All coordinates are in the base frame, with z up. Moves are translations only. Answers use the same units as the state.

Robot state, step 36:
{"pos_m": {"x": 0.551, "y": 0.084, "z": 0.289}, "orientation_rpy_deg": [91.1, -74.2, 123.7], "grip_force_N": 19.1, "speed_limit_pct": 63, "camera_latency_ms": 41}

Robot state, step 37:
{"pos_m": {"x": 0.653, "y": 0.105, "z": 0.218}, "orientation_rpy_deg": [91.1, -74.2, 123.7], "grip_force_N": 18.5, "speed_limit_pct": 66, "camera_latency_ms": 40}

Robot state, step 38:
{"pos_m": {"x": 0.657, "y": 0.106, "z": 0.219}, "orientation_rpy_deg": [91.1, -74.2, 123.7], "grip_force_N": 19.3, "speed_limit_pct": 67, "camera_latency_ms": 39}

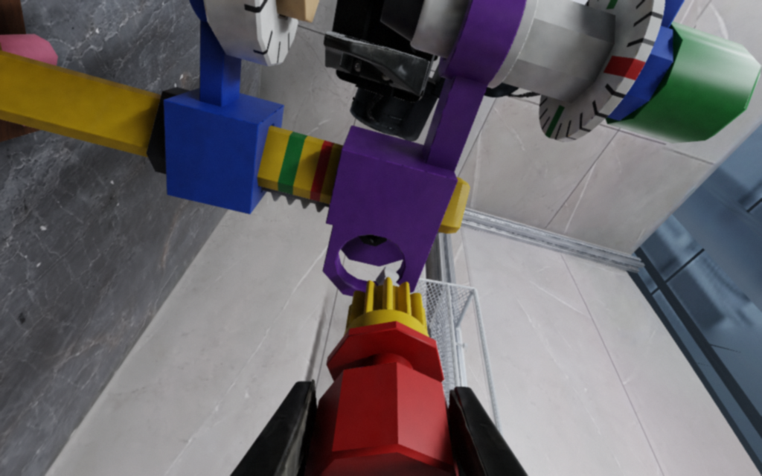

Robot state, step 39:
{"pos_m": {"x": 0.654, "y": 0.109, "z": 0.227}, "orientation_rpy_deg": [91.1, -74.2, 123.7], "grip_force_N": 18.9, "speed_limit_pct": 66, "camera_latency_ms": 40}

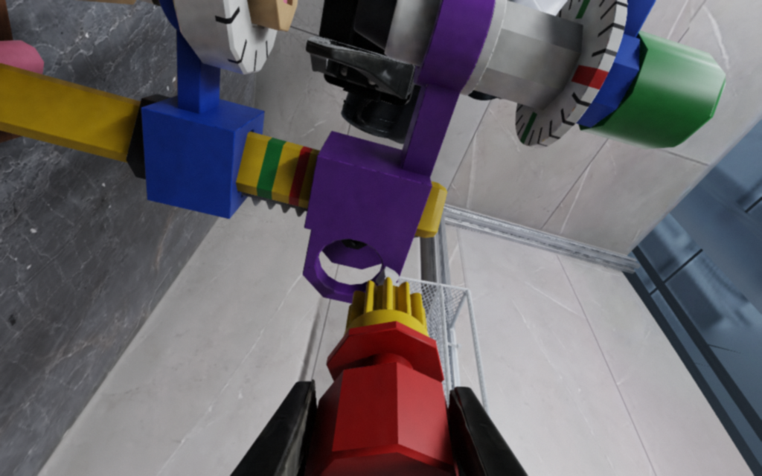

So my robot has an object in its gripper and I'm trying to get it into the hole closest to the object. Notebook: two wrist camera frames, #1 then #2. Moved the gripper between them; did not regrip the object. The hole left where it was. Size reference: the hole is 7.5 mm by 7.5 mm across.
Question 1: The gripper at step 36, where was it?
{"x": 0.551, "y": 0.084, "z": 0.289}

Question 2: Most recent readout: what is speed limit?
66%
